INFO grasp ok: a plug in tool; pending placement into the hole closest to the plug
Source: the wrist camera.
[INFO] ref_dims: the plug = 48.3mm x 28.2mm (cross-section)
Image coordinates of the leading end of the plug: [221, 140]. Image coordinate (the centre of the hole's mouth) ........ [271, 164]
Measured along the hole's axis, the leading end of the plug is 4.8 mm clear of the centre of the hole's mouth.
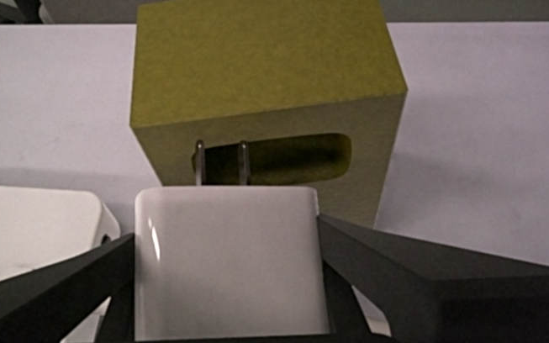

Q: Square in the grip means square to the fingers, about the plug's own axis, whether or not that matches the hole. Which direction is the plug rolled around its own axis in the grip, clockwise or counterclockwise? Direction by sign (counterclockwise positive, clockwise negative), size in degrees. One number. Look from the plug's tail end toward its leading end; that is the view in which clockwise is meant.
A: -16
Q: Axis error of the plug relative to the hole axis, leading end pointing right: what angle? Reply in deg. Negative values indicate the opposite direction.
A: +1
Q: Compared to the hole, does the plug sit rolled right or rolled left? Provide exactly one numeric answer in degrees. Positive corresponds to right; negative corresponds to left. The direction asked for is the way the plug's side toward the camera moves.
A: +21
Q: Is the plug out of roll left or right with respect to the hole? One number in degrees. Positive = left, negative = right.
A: -21
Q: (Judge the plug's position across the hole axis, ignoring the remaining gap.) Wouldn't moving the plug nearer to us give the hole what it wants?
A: No
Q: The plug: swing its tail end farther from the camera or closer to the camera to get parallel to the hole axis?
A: Closer
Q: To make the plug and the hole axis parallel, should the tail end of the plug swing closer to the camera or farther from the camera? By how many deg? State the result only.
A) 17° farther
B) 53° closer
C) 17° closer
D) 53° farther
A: C
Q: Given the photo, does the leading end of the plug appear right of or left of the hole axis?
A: Left
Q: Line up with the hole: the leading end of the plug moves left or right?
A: Right
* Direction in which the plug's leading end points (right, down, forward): [-0.04, -0.95, 0.31]
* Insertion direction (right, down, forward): [-0.03, -0.82, 0.57]
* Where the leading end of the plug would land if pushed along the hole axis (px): [220, 126]
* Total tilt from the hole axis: 17°
